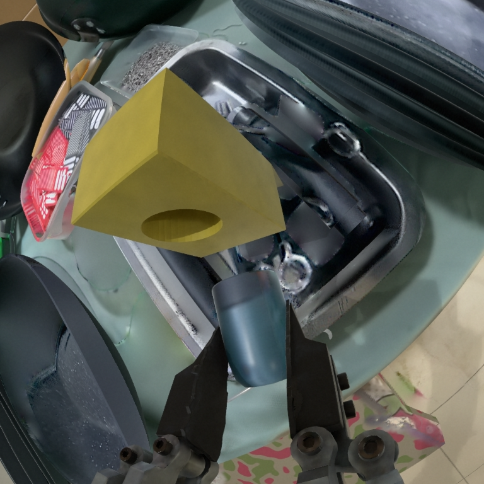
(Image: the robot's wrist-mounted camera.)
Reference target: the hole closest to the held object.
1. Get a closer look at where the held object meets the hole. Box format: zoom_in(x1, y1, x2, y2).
zoom_in(120, 120, 370, 370)
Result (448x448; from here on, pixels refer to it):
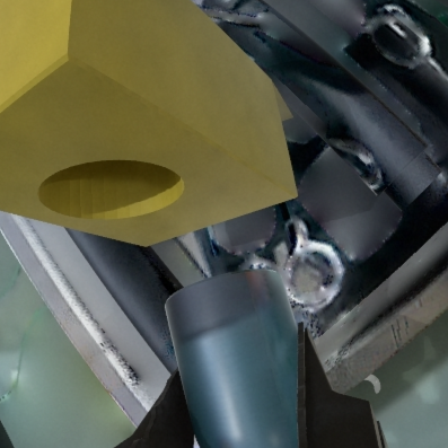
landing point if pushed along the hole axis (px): (210, 201)
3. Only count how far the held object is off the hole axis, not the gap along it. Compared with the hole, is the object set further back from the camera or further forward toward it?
Further back
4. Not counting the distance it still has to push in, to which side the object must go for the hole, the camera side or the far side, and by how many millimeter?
To the camera side, 12 mm.
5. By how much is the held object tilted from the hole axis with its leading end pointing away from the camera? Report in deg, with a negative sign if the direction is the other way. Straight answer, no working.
6
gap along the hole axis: 24 mm
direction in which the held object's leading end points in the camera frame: [-0.24, -0.88, 0.41]
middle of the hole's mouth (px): (111, 194)
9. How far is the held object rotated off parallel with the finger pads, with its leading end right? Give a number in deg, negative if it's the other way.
0
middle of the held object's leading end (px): (223, 291)
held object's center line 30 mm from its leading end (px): (254, 408)
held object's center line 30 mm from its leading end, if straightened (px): (240, 410)
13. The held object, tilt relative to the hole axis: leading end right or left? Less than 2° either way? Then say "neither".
left
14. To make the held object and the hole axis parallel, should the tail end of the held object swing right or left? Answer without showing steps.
left
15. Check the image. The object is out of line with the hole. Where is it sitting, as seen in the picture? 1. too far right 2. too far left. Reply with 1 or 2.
1
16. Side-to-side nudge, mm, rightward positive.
-25 mm
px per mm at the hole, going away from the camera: 1.7
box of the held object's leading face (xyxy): [164, 267, 280, 310]
